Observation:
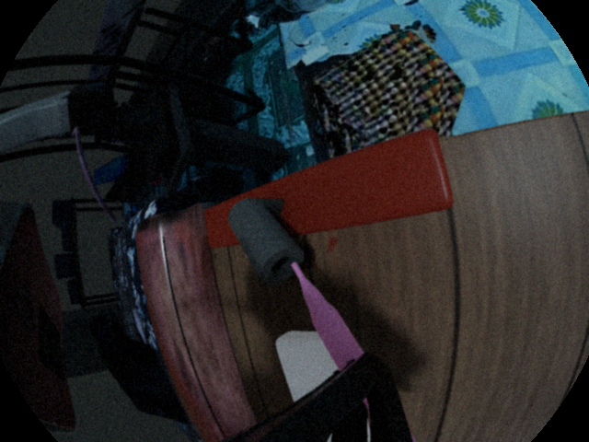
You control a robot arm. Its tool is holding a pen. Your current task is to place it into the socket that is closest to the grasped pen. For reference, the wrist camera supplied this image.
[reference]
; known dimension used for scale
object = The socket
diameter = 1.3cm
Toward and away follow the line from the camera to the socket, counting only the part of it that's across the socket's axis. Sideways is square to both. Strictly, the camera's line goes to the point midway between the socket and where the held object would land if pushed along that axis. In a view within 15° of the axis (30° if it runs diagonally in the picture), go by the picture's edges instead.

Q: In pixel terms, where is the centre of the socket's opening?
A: (282, 266)
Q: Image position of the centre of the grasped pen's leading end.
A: (294, 264)
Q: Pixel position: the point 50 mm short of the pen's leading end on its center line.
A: (349, 358)
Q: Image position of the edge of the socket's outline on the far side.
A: (287, 272)
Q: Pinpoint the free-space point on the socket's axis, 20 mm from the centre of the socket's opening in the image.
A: (304, 296)
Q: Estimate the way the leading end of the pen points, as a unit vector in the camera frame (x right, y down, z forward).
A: [-0.41, -0.62, 0.67]
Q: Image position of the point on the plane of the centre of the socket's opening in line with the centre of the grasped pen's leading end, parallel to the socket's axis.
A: (289, 258)
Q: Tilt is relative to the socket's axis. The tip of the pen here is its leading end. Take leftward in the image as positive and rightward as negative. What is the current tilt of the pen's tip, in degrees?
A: -7°
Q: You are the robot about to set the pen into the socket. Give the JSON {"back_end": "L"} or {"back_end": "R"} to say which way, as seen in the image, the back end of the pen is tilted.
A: {"back_end": "L"}
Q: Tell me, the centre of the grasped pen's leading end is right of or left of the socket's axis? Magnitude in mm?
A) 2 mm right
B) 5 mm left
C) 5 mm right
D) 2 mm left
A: C
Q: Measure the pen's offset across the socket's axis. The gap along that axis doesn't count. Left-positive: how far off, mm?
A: -5 mm
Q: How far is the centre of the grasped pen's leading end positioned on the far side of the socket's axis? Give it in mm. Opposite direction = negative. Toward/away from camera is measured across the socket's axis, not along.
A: -2
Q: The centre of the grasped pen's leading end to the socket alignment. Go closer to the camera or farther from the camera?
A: farther
